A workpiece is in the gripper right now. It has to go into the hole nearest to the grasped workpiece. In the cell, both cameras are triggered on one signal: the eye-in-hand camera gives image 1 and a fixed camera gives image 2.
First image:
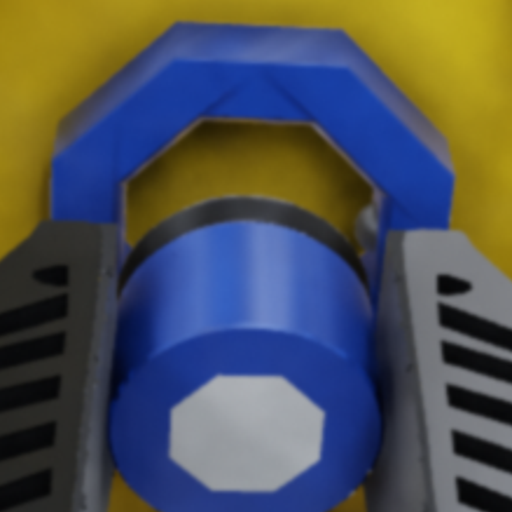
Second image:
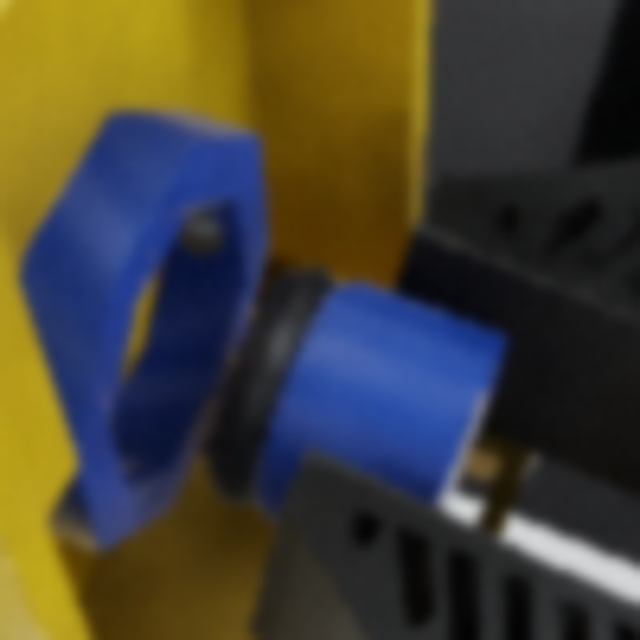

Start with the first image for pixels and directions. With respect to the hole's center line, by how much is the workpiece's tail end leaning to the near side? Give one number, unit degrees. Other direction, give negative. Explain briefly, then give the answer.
Leading end at (242, 284)
10 mm back along its center line: (244, 357)
If it were straight, that would be at (243, 348)
The difference has a component of 10.1 px to the far side
At about 10.13 px/mm, that's 10.1 / 10.13 = 1.0 mm
Its tail end leans asin(1.0 / 10) = 6° that way, so its leading end points to the near side
So: -6

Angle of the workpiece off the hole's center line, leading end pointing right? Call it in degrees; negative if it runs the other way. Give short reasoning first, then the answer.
Leading end at (242, 284)
10 mm back along its center line: (244, 357)
If it were straight, that would be at (243, 348)
The difference has a component of 0.3 px right
At about 12.04 px/mm, that's 0.3 / 12.04 = 0.0 mm
Its tail end leans asin(0.0 / 10) = 0° that way
So: 0

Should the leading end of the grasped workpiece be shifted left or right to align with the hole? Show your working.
Leading end at (242, 284), hole at (249, 242)
Gap along the axis ≈ 6.8 mm
Pushed straight in, it lands at (241, 245)
Its miss has a component of 7.4 px left
Scale that way ≈ 11.02 px/mm
Offset = 7.4 / 11.02 = 0.7 mm
So: right
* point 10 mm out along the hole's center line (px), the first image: (250, 301)
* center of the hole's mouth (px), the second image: (181, 344)
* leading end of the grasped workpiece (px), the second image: (250, 376)
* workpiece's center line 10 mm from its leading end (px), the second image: (358, 418)
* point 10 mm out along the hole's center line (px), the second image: (287, 380)
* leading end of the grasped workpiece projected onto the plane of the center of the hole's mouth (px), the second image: (178, 352)

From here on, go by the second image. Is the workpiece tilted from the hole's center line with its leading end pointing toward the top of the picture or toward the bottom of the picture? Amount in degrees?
2° up

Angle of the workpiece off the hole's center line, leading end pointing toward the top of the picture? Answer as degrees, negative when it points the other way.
+2
